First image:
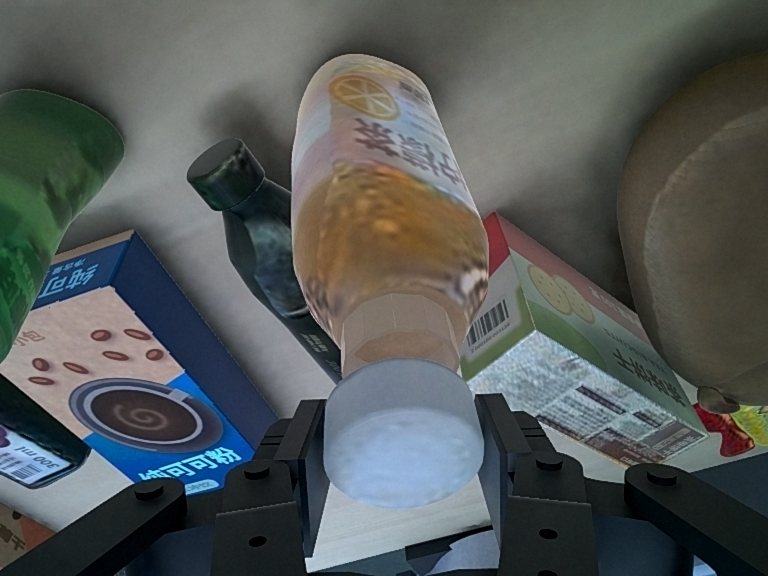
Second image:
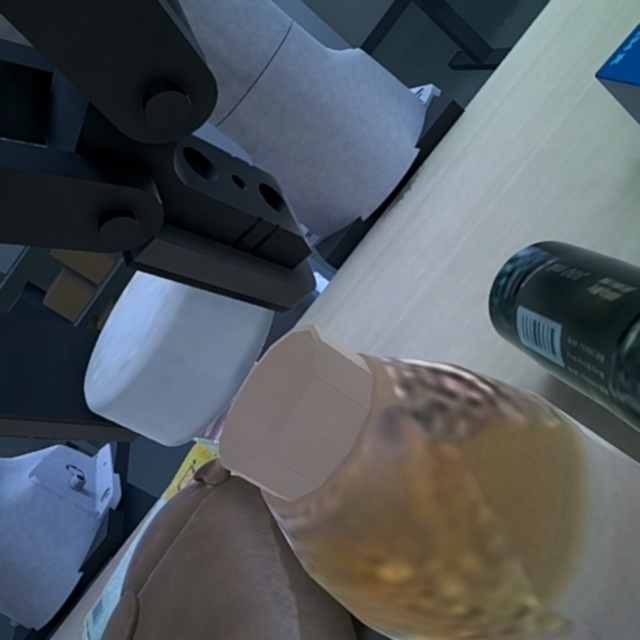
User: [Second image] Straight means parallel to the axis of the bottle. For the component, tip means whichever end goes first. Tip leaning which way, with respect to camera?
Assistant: Away from the camera.
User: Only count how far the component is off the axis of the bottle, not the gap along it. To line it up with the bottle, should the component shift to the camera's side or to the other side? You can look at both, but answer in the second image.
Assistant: the other side
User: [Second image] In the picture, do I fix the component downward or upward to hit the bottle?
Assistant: Fix it downward in the picture.
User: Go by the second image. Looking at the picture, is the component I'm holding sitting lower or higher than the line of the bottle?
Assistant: higher
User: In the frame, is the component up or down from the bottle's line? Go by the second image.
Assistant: It's up from the line in the frame.
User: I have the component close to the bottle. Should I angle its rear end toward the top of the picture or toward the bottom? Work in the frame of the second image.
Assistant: Top
